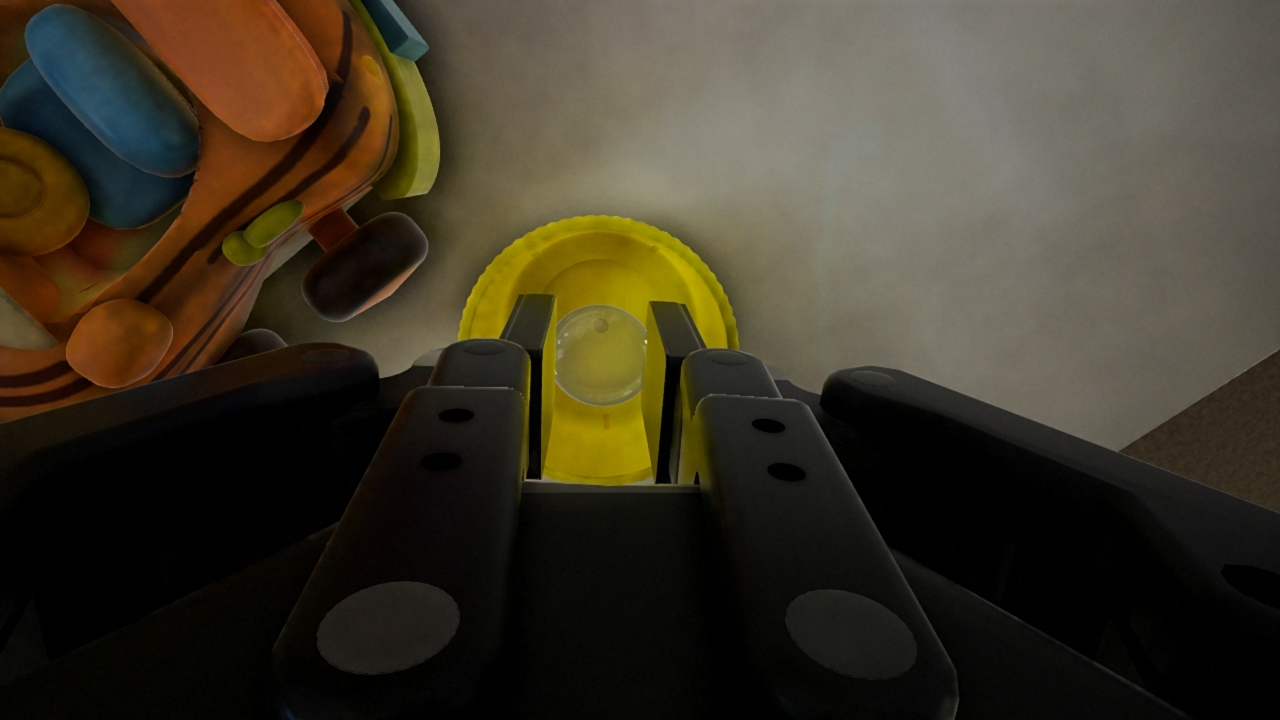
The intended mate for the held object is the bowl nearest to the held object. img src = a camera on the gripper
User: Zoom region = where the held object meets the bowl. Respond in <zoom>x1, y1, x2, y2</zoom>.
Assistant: <zoom>370, 110, 940, 680</zoom>
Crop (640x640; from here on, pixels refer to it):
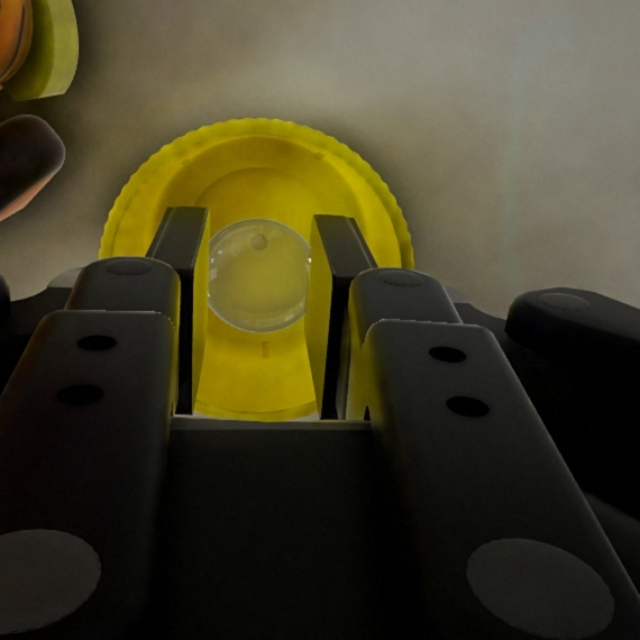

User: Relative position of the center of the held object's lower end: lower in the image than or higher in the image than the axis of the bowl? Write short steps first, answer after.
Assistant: Leading end at (259, 271), bowl at (257, 280)
Gap along the axis ≈ 4.4 mm
Pushed straight in, it lands at (259, 265)
Its miss has a component of 15.1 px up in the image
Scale that way ≈ 5.23 px/mm
Offset = 15.1 / 5.23 = 2.9 mm
Answer: higher

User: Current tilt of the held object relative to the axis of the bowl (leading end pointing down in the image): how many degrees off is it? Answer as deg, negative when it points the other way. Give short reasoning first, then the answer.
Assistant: Leading end at (259, 271)
10 mm back along its center line: (259, 295)
If it were straight, that would be at (258, 286)
The difference has a component of 9.3 px down in the image
At about 5.75 px/mm, that's 9.3 / 5.75 = 1.6 mm
Its tail end leans asin(1.6 / 10) = 9° that way, so its leading end points up in the image
Answer: -9
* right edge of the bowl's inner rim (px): (402, 278)
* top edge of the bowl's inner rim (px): (255, 132)
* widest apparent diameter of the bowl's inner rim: 292 px
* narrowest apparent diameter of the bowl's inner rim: 280 px
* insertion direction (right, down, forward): [-0.04, -0.26, 0.96]
